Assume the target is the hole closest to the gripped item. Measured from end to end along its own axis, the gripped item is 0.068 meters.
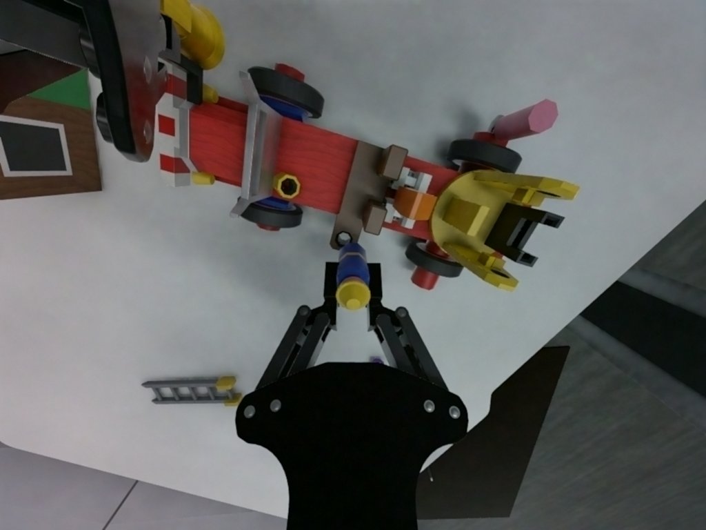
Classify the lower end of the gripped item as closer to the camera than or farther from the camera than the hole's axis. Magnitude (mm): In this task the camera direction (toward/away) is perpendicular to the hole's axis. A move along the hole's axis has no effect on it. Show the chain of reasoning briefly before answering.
Leading end at (352, 245), hole at (343, 239)
Gap along the axis ≈ 4.4 mm
Pushed straight in, it lands at (352, 243)
Its miss has a component of 2.8 px farther from the camera
Scale that way ≈ 1.37 px/mm
Offset = 2.8 / 1.37 = 2.0 mm
Answer: Farther, 2.0 mm
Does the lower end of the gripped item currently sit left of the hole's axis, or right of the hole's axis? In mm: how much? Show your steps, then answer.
Leading end at (352, 245), hole at (343, 239)
Gap along the axis ≈ 4.4 mm
Pushed straight in, it lands at (352, 243)
Its miss has a component of 8.9 px right
Scale that way ≈ 1.42 px/mm
Offset = 8.9 / 1.42 = 6.3 mm
Answer: Right, 6.3 mm
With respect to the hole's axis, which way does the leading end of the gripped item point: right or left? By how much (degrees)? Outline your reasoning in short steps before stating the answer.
Leading end at (352, 245)
50 mm back along its center line: (352, 282)
If it were straight, that would be at (350, 277)
The difference has a component of 2.6 px right
At about 2.04 px/mm, that's 2.6 / 2.04 = 1.3 mm
Its back end leans asin(1.3 / 50) = 1° that way, so its leading end points left
Answer: Left, 1°
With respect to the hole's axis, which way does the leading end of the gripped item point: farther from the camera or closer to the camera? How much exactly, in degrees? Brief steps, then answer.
If it were straight, the gripped item would be seen about 18° from end-on
It's seen about 22° from end-on
Its back end leans 22 - 18 = 4° farther from the camera, so its leading end points closer to the camera
Answer: Closer, 4°
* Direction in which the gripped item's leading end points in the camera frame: [-0.01, -0.44, 0.90]
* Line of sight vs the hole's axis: 17°
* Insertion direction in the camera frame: [0.01, -0.39, 0.92]
